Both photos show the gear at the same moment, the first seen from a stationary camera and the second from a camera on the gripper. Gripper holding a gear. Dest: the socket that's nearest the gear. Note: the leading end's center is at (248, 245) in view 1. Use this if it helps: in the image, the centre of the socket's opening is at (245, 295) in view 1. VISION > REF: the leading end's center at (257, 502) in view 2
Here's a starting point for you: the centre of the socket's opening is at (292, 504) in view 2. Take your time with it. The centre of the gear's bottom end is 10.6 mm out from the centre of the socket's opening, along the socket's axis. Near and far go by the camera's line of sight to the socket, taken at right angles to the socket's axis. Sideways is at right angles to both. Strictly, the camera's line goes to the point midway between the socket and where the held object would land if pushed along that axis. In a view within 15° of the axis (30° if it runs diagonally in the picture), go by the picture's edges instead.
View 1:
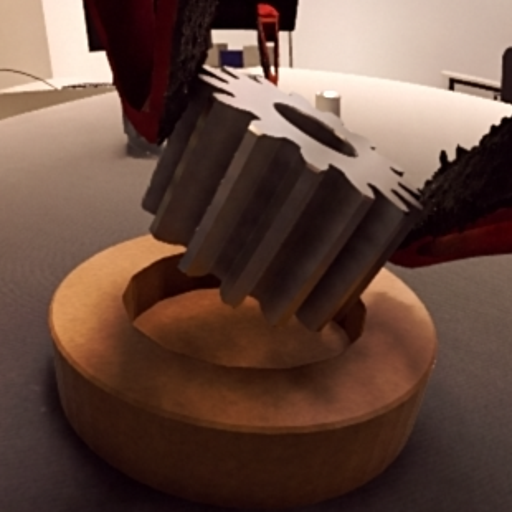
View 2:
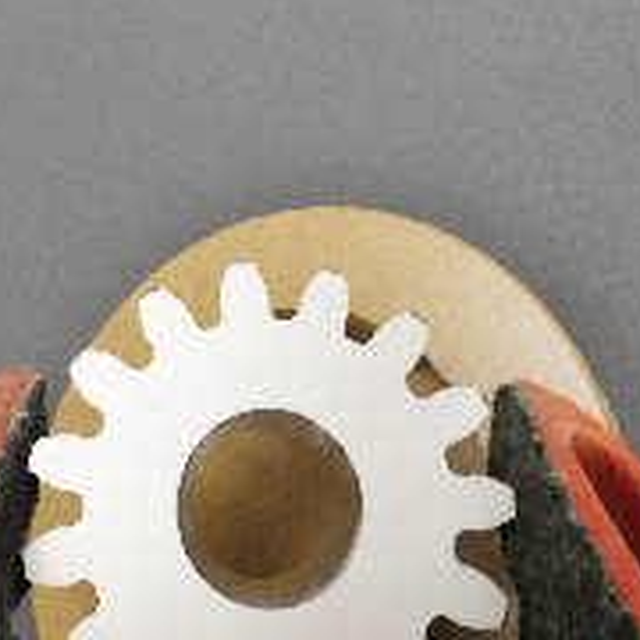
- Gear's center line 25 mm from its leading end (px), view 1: (315, 129)
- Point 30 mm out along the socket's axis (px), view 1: (250, 139)
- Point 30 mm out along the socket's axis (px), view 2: (174, 471)
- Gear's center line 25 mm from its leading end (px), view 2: (269, 505)
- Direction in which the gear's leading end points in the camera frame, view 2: [-0.02, 0.36, 0.93]
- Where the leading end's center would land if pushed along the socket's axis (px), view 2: (293, 511)
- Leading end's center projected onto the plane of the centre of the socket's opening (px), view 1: (246, 297)
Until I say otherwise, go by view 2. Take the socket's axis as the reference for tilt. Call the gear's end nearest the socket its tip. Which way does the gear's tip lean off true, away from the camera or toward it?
Away
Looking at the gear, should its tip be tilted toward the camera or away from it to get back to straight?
toward
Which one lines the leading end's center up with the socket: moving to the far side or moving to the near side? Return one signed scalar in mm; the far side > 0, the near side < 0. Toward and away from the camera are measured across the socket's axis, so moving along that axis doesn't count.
0.3
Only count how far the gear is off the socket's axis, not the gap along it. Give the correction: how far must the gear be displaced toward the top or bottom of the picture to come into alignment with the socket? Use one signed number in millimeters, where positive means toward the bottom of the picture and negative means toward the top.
-0.7 mm
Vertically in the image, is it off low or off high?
Low
